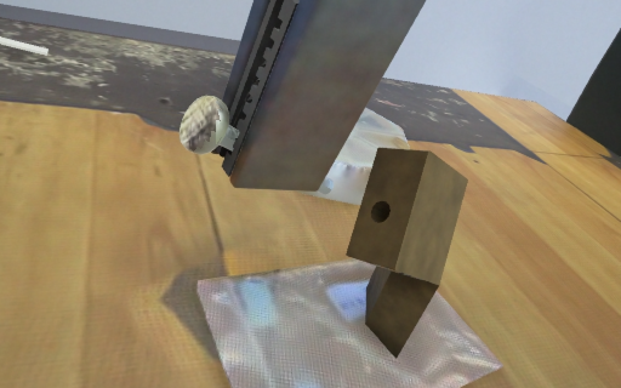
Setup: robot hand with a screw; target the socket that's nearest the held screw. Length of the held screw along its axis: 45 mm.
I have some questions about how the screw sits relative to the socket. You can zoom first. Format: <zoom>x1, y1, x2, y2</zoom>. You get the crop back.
<zoom>290, 130, 420, 260</zoom>
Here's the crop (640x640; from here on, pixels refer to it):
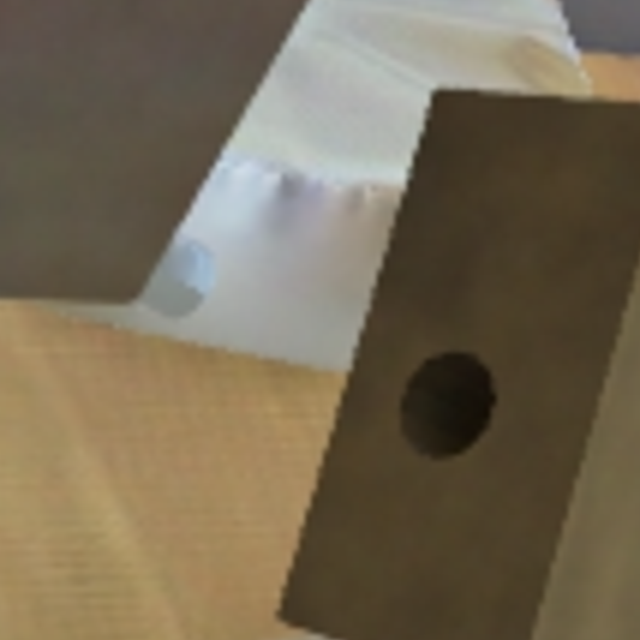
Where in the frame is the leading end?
(184, 281)
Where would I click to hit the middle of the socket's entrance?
(446, 404)
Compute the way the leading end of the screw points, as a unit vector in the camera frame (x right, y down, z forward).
[0.61, 0.28, 0.74]
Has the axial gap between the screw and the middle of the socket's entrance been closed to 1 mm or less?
No
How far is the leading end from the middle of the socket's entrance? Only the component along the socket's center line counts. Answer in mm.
26.4 mm
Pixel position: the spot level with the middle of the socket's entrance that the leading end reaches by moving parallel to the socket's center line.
(445, 408)
